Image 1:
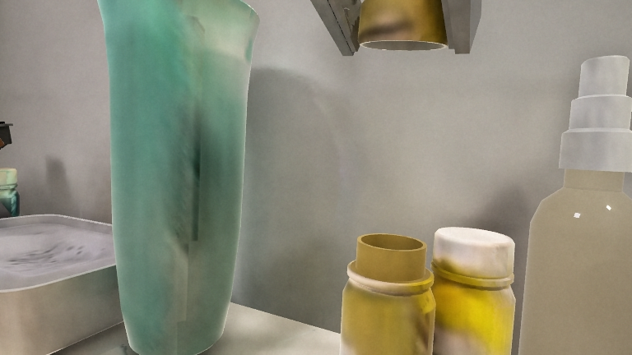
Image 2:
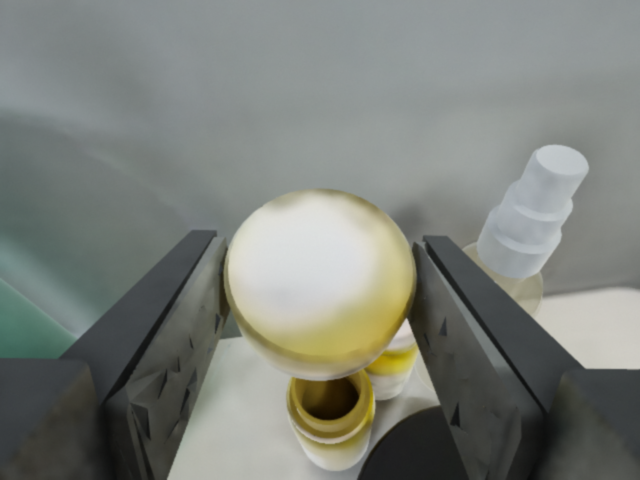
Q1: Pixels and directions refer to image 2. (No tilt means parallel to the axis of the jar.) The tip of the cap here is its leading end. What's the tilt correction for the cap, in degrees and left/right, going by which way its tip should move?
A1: 4° right
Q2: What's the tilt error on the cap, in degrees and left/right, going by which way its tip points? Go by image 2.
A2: 4° left
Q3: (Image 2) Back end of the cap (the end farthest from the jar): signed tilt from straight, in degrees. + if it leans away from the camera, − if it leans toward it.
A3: -9°
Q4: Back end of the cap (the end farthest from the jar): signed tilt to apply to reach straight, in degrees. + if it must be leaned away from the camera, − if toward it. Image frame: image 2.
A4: 9°
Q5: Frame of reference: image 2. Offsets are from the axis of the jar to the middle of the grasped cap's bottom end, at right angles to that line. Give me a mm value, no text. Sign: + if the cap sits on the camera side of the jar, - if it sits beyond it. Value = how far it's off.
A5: 5.6
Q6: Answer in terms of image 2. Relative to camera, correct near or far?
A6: Far
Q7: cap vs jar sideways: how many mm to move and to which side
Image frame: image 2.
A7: 0.7 mm, left
